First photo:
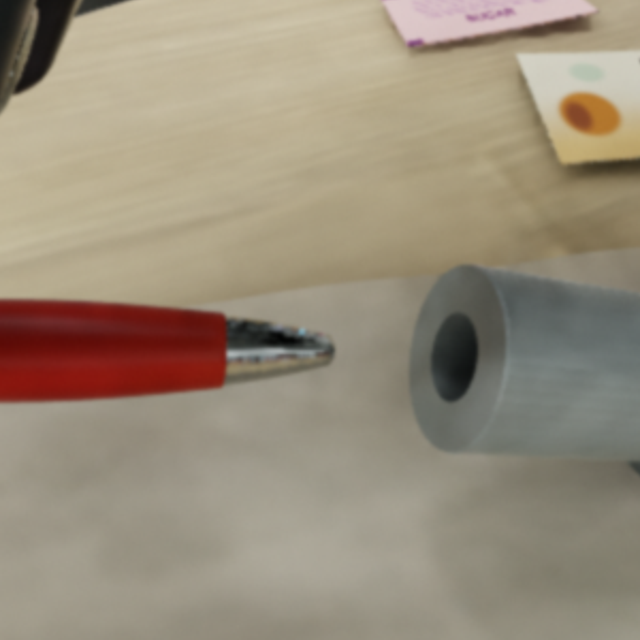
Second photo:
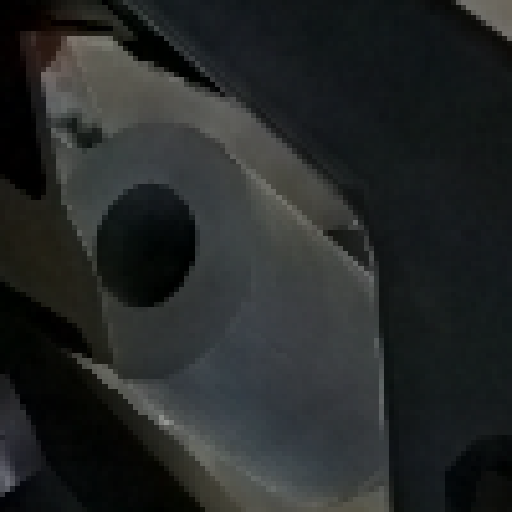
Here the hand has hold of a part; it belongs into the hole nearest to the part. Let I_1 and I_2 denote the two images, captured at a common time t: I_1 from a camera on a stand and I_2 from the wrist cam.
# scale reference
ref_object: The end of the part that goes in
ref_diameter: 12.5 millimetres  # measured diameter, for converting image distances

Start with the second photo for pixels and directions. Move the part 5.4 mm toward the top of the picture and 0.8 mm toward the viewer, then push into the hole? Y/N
No. That move goes the wrong way. Swing the part's tail end 12 degrees toward the bottom of the picture and 6 degrees toward the viewer, pivoting on its leading end. Shift the part 5.4 mm toward the bottom of the picture and 0.8 mm toward the viewer. Then guide it straight in.
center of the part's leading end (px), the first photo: (332, 350)
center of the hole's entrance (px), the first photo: (453, 357)
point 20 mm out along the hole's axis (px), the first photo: (327, 343)
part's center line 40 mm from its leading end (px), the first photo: (18, 350)
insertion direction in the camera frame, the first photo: [0.83, 0.14, 0.54]
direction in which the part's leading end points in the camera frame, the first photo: [0.93, 0.03, 0.37]
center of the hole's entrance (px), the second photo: (144, 244)
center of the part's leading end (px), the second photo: (88, 136)
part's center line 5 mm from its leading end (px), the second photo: (67, 106)
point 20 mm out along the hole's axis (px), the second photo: (50, 172)
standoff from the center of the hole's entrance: 16.8 mm
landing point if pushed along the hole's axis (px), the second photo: (165, 197)
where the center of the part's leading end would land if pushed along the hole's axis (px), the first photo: (435, 360)
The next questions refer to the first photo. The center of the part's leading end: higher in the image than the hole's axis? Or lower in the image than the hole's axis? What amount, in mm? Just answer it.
lower, 0.8 mm
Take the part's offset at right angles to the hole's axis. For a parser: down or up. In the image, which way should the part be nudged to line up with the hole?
up
